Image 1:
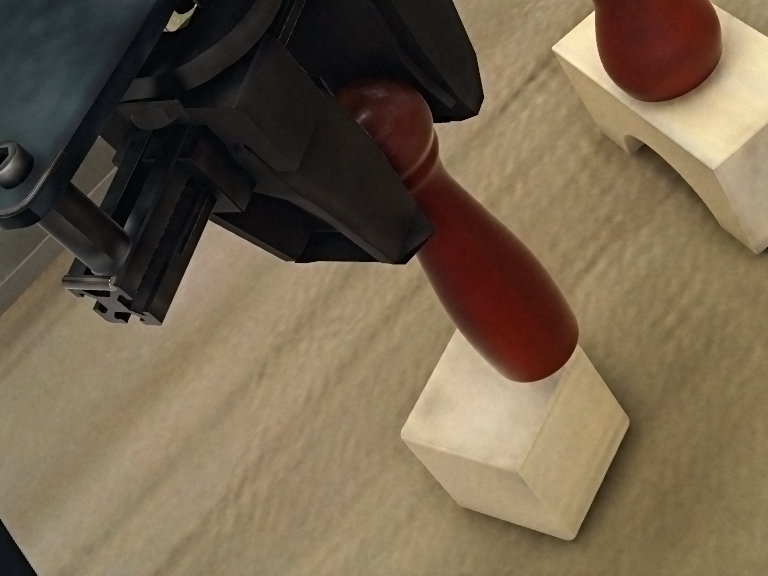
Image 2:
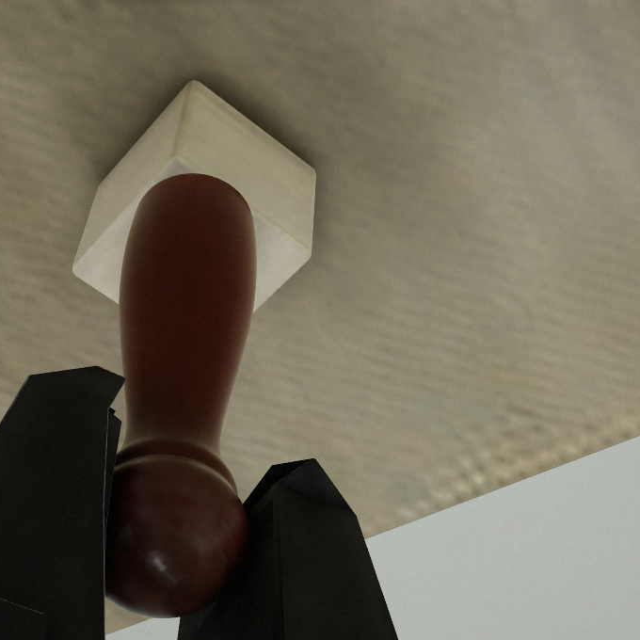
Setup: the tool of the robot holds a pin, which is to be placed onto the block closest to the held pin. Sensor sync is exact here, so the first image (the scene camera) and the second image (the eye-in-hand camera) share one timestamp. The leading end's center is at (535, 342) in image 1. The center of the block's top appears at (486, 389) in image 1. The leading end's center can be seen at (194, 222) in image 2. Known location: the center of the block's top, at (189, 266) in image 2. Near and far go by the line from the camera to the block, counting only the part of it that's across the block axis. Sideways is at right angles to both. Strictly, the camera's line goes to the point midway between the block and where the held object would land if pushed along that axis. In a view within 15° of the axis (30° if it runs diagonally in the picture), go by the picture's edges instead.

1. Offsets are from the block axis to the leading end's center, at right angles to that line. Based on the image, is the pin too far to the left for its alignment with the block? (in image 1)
No

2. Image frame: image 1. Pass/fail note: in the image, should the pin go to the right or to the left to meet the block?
To the left

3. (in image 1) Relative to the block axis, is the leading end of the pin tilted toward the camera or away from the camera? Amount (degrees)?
2° away

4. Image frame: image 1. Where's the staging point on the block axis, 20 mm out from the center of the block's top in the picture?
(439, 334)

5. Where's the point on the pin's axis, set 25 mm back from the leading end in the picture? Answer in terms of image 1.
(479, 269)

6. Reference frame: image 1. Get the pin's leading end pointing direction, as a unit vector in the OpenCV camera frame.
[0.47, 0.54, 0.70]

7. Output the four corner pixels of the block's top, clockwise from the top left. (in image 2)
(174, 157), (314, 258), (203, 363), (67, 275)

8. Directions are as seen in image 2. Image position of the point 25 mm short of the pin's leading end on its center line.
(184, 322)

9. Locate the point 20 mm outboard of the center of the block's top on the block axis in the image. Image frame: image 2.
(178, 342)

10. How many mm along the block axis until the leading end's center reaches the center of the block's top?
9.1 mm

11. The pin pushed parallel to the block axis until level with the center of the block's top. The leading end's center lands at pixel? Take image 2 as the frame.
(198, 191)

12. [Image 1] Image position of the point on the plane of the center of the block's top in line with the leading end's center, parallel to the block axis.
(554, 368)
